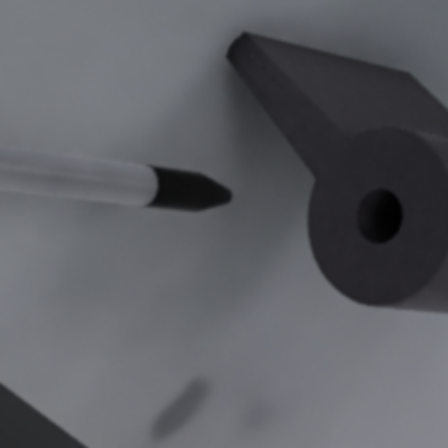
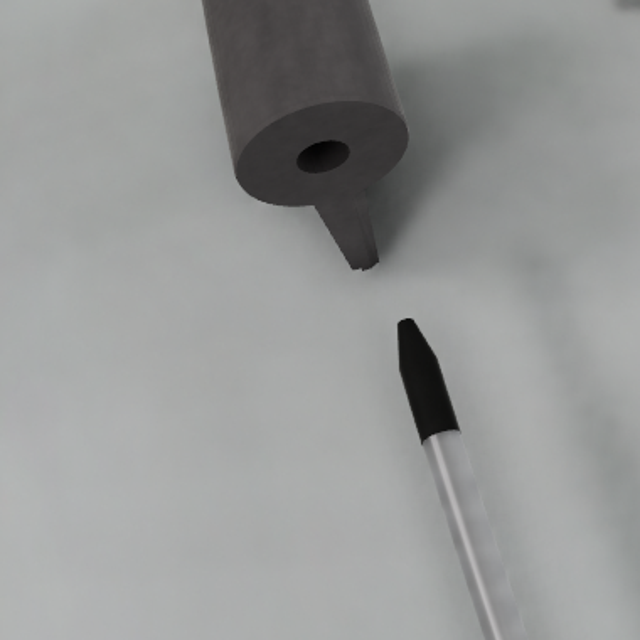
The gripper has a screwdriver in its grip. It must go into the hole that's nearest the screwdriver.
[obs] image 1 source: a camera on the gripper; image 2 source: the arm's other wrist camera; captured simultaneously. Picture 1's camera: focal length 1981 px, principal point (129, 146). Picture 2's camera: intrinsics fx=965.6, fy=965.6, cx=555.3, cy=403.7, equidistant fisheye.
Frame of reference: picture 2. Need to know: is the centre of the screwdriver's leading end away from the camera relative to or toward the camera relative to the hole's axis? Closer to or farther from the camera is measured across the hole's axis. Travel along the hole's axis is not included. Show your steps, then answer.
Picture 2: leading end at (404, 318), hole at (323, 157)
Picture 1: leading end at (228, 196), hole at (379, 216)
Let g be the gap along the axis, d the offset away from picture 2's camera, and s the offset to the right in picture 2
s ≈ 4.0 mm
In picture 2 it looks 20.3 mm out along the axis: 0.83 g + 0.55 d - 0.01 s = 20.3
In picture 1 it looks 0.3 mm across the axis (down is positive): -0.62 d + 0.79 s = 0.3
Solving: g = 21.4 mm, d = 4.6 mm
Answer: Away

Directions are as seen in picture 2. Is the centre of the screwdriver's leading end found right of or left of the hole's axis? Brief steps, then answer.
Leading end at (404, 318), hole at (323, 157)
Gap along the axis ≈ 21.4 mm
Pushed straight in, it lands at (359, 167)
Its miss has a component of 32.7 px right
Scale that way ≈ 8.21 px/mm
Offset = 32.7 / 8.21 = 4.0 mm
Answer: Right

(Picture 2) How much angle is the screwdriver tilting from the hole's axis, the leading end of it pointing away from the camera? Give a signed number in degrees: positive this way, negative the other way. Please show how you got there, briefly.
If it were straight, the screwdriver would be seen about 67° from end-on
It's seen about 66° from end-on
Its rear end leans 67 - 66 = 1° toward the camera, so its leading end points away from the camera
Answer: 1
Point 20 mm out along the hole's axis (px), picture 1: (277, 201)
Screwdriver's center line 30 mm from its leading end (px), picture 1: (46, 172)
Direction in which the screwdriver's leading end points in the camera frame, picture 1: [0.65, 0.10, 0.75]
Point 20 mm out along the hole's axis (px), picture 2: (362, 302)
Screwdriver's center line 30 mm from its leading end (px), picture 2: (482, 567)
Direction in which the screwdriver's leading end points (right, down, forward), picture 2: [-0.32, -0.90, 0.28]
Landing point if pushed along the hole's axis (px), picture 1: (338, 212)

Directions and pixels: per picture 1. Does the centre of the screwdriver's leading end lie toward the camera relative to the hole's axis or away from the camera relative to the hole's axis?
Away

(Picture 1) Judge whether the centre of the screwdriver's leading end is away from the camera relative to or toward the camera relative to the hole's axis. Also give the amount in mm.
Away, 6.0 mm
